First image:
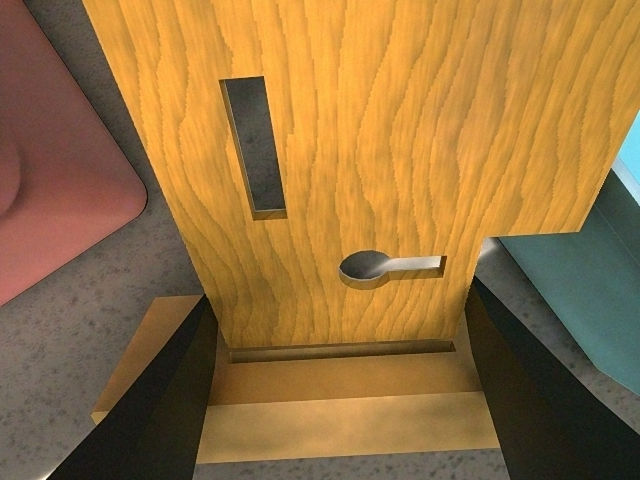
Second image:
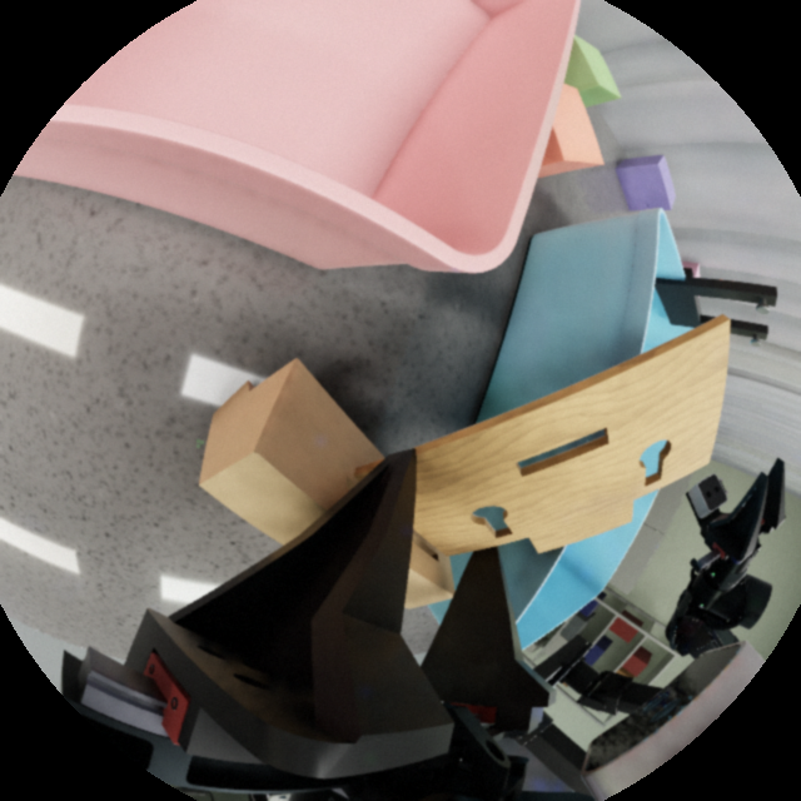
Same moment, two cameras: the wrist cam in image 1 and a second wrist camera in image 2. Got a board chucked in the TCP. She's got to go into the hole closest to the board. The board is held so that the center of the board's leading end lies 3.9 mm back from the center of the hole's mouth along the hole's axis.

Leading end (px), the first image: (340, 338)
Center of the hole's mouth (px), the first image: (341, 352)
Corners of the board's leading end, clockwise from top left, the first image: (231, 338), (451, 327), (455, 338), (229, 348)
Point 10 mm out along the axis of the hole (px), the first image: (340, 329)
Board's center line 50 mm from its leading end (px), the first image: (331, 212)
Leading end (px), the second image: (408, 521)
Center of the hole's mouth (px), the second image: (400, 528)
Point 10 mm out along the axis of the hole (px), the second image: (422, 520)
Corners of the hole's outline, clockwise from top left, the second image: (346, 476), (437, 553), (438, 562), (345, 486)
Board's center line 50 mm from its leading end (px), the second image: (527, 487)
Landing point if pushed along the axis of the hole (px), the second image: (400, 523)
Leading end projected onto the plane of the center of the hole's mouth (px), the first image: (340, 346)
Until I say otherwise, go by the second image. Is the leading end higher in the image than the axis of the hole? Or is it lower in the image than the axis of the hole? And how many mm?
Higher, 1.8 mm
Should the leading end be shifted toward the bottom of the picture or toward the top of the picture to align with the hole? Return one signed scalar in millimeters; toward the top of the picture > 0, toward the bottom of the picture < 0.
-1.8
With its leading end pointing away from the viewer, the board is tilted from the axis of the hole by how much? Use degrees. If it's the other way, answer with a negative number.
7
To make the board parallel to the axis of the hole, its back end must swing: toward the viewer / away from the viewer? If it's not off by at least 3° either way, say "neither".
Away
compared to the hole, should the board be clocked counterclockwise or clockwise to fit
counterclockwise
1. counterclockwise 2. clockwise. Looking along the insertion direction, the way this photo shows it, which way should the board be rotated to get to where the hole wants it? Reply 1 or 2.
1
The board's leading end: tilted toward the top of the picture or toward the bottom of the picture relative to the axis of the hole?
Up
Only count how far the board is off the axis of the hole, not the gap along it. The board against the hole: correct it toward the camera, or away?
toward the camera
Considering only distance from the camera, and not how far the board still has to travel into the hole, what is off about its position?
It is too far from the camera
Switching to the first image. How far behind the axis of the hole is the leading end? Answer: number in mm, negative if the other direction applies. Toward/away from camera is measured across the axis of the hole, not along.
2.2
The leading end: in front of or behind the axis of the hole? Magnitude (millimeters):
Behind, 2.2 mm
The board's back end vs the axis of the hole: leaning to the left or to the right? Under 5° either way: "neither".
neither
